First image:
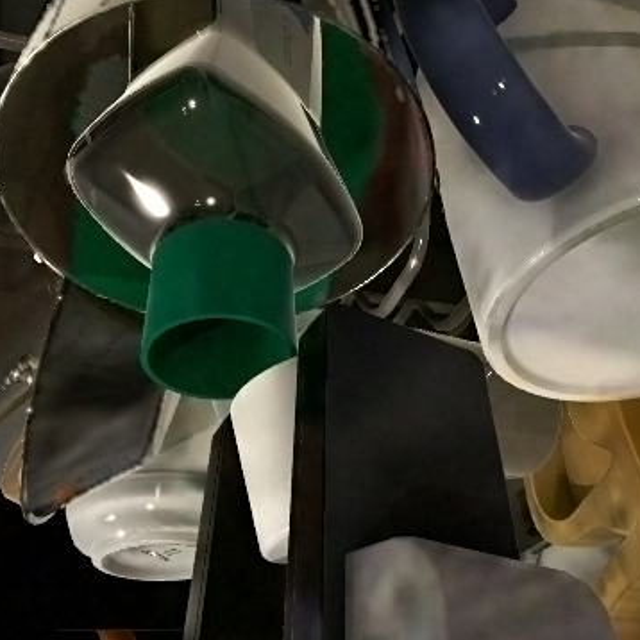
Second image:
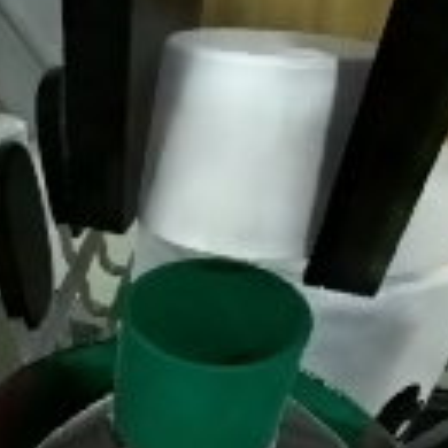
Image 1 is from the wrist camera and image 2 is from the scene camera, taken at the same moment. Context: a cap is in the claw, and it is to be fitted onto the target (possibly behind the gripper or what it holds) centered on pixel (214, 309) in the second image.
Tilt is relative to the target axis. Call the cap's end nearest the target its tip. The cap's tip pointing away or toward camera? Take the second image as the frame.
toward
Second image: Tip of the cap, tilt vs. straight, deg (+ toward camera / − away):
13°
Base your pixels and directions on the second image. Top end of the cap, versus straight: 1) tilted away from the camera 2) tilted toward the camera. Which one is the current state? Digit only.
1
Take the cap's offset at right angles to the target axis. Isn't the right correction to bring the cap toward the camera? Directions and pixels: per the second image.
Yes
